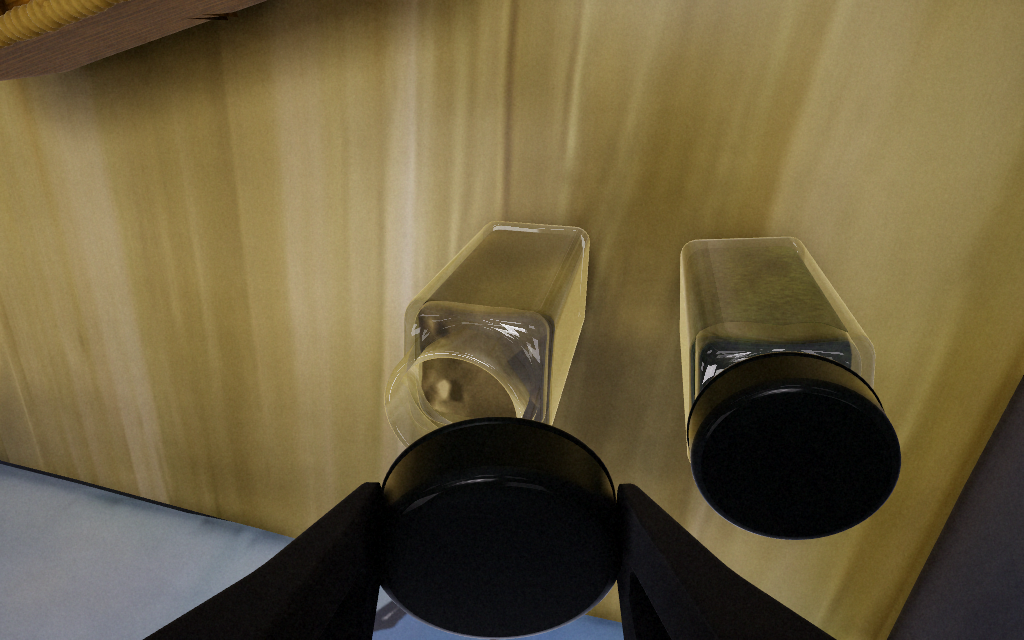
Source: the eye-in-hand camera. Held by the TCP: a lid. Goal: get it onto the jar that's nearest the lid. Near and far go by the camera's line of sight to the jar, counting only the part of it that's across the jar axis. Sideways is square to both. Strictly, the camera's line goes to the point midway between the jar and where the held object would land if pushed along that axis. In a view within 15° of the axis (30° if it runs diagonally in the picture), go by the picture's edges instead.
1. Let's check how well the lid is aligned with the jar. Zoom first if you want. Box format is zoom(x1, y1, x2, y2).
zoom(250, 130, 760, 640)
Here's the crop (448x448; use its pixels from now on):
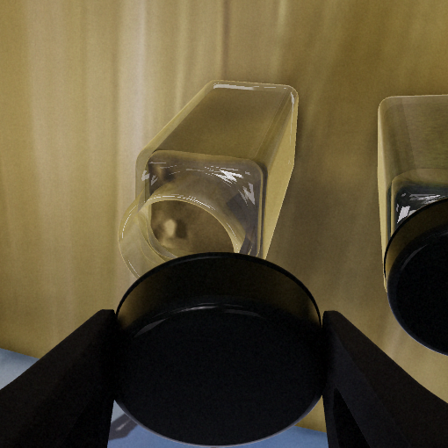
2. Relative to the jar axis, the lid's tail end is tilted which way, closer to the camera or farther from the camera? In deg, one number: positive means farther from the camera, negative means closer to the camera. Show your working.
Leading end at [218, 330]
10 mm back along its center line: [217, 369]
If it were straight, that would be at [205, 365]
The difference has a component of 0.1 px farther from the camera
At about 3.68 px/mm, that's 0.1 / 3.68 = 0.0 mm
Its tail end leans asin(0.0 / 10) = 0° that way
=> 0
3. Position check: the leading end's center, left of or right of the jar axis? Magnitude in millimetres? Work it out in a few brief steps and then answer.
Leading end at [218, 330], jar at [178, 251]
Gap along the axis ≈ 34.1 mm
Pushed straight on, it lands at [249, 244]
Its miss has a component of 60.9 px right
Scale that way ≈ 3.64 px/mm
Offset = 60.9 / 3.64 = 16.7 mm
=> Right, 16.7 mm
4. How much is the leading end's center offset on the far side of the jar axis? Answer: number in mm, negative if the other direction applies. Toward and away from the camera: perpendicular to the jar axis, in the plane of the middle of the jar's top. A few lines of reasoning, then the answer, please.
Leading end at [218, 330], jar at [178, 251]
Gap along the axis ≈ 34.1 mm
Pushed straight on, it lands at [249, 244]
Its miss has a component of 37.0 px closer to the camera
Scale that way ≈ 2.96 px/mm
Offset = 37.0 / 2.96 = 12.5 mm
=> -12.5
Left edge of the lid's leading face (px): [118, 304]
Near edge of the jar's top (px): [201, 198]
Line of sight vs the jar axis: 38°
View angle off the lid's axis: 48°
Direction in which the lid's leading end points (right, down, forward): [-0.02, -0.51, 0.86]
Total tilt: 15°
